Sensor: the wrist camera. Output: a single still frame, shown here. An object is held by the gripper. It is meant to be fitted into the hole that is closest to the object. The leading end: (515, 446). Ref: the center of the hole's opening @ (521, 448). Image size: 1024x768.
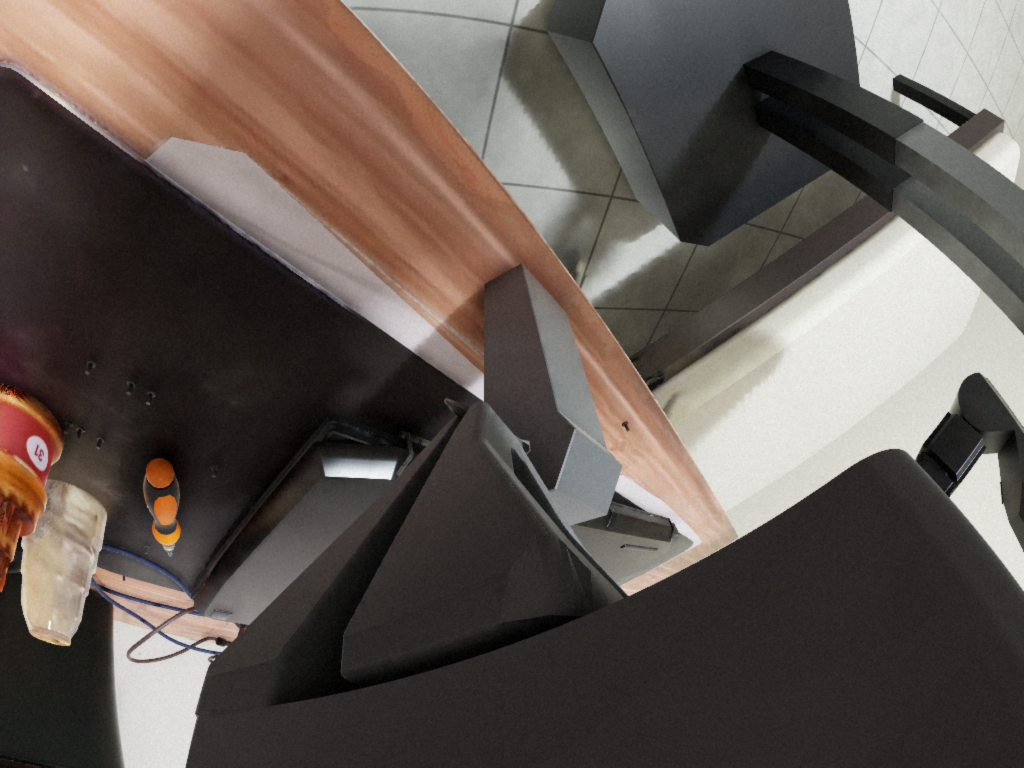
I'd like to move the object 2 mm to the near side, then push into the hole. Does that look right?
No. That move goes the wrong way. Move the object 2 mm to the far side. Then guide it straight in.
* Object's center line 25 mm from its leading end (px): (454, 405)
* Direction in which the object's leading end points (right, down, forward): [0.54, 0.45, 0.71]
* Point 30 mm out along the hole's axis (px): (449, 405)
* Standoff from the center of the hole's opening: 6 mm
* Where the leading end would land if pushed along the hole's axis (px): (527, 453)
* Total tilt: 2°
